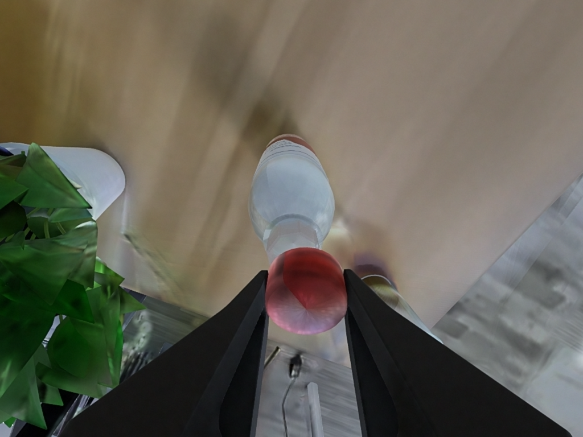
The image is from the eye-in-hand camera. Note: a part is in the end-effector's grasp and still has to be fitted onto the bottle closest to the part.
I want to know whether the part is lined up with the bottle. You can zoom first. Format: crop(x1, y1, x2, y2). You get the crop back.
crop(240, 220, 350, 330)
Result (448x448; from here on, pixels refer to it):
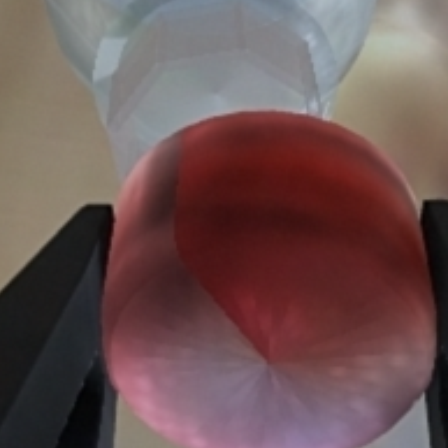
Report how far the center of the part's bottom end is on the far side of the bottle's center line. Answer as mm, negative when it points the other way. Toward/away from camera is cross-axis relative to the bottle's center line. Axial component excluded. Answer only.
0.5
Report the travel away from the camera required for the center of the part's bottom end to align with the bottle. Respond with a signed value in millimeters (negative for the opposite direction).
-0.5
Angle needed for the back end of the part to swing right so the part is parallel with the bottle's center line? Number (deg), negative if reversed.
3.5
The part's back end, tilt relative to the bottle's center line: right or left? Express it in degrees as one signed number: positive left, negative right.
3.5
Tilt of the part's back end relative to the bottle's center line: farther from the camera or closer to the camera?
farther
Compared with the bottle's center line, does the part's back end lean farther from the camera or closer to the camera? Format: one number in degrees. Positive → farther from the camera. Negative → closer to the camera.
6.0
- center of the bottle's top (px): (218, 148)
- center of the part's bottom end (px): (267, 234)
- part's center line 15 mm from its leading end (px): (269, 345)
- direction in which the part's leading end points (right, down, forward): [0.03, -0.51, 0.86]
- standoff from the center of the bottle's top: 16.8 mm
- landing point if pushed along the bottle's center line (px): (256, 148)
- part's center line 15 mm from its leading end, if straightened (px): (278, 332)
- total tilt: 6.9°
